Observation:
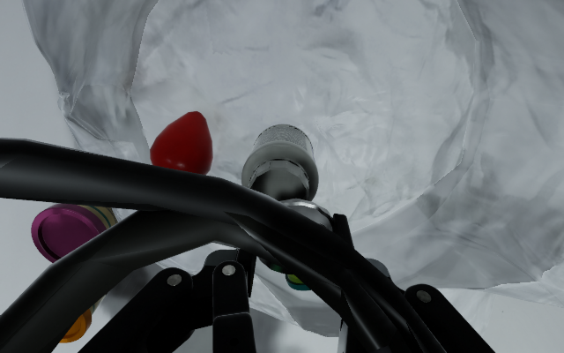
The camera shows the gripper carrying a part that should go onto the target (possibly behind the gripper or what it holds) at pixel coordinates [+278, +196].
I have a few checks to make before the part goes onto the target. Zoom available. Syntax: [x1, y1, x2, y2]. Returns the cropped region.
[190, 150, 360, 320]
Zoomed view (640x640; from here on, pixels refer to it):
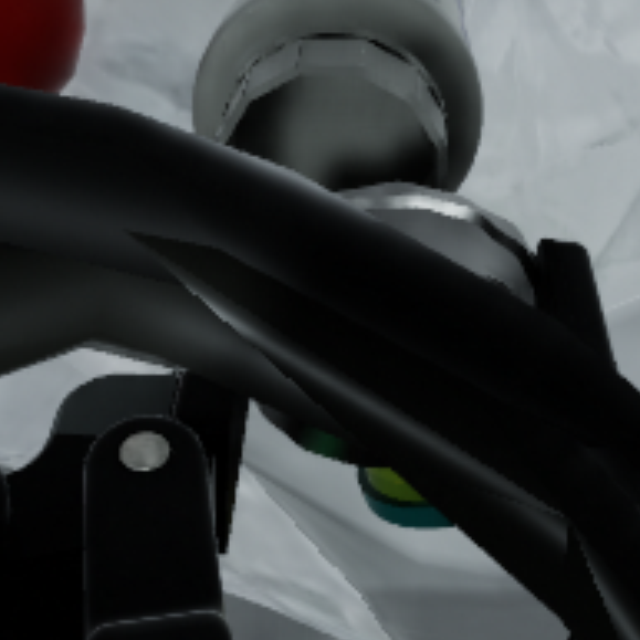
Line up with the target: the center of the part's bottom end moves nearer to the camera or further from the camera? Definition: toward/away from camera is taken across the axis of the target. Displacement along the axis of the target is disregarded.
Nearer
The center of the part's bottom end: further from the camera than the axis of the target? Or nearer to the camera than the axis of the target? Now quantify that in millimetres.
Further, 12.2 mm
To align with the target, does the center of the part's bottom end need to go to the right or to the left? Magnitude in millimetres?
Left, 9.8 mm
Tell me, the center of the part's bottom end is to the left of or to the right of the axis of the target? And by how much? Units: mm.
Right, 9.8 mm
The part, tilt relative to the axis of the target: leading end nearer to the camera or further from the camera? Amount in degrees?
Nearer, 16.1°
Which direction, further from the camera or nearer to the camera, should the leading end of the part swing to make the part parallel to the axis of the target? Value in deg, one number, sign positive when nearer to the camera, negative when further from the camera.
-16.1
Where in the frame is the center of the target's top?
(330, 175)
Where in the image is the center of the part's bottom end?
(395, 293)
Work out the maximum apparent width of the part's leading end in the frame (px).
292 px
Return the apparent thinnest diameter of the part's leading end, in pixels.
205 px
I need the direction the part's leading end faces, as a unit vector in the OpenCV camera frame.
[0.06, -0.60, 0.80]
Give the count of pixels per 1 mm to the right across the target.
7.1
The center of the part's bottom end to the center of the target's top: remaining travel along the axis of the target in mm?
10.9 mm
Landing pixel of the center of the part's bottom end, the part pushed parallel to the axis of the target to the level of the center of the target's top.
(395, 254)
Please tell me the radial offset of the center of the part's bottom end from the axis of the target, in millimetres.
15.7 mm
